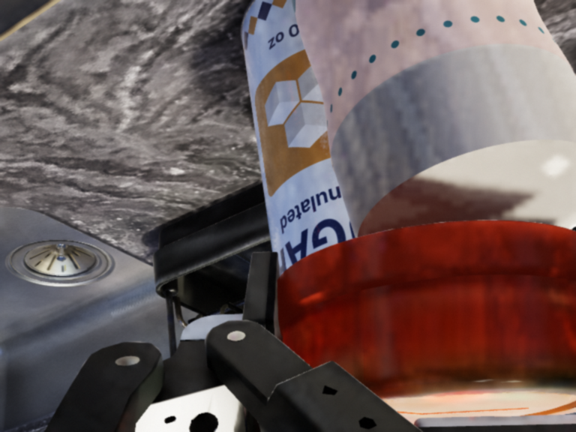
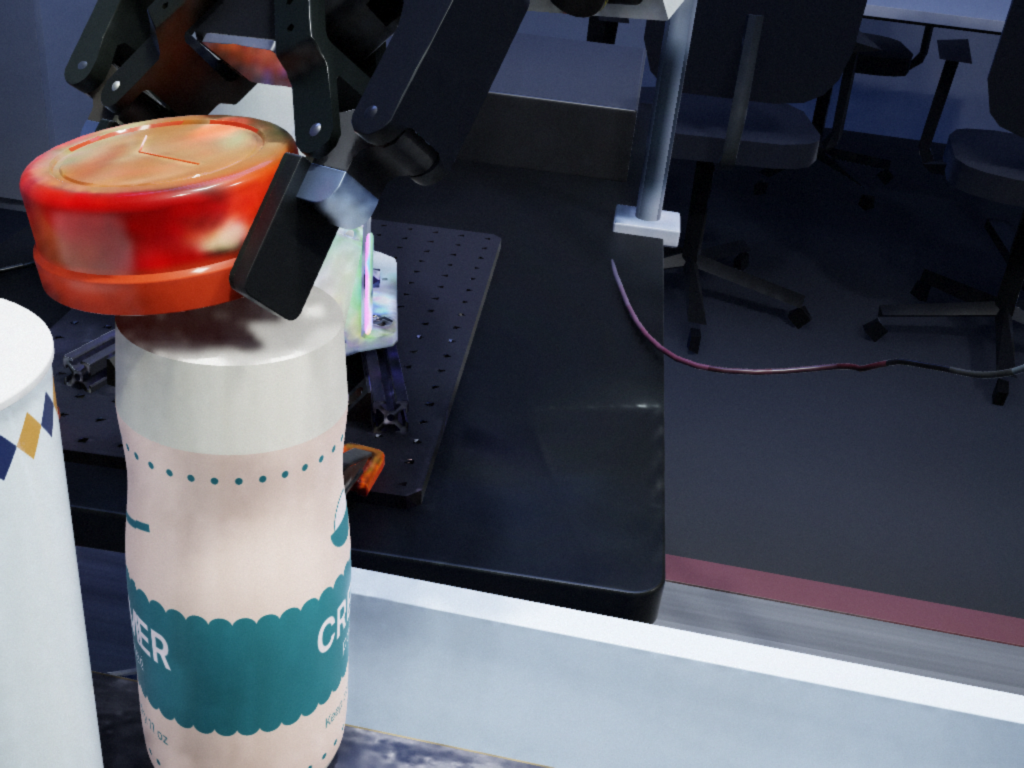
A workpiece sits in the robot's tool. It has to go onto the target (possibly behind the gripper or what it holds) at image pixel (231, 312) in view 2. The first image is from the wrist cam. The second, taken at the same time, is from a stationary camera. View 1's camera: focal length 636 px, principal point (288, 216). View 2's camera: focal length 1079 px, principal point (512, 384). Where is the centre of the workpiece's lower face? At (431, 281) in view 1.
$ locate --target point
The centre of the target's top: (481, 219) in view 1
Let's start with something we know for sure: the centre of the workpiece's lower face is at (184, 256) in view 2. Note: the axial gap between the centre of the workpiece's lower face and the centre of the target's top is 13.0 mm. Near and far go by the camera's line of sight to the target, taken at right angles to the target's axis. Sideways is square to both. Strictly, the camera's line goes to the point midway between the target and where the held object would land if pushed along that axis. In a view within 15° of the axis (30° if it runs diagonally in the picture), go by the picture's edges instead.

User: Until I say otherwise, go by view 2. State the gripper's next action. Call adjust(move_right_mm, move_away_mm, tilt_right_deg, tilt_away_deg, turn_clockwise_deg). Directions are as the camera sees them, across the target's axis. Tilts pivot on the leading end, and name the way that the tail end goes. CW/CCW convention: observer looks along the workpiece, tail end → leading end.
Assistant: adjust(12.1, -10.0, 8, -1, 0)
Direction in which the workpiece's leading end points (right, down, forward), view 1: [-0.04, -0.91, 0.42]
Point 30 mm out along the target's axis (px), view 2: (228, 211)
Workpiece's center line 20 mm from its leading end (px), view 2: (169, 188)
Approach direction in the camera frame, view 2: [-0.09, 0.87, 0.48]
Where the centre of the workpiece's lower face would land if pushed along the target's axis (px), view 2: (186, 298)
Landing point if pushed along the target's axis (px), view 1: (418, 235)

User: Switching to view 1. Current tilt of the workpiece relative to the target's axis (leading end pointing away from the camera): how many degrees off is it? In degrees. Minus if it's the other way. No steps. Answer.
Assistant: -3.9

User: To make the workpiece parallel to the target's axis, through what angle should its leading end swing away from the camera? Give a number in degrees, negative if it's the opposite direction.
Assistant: 3.9
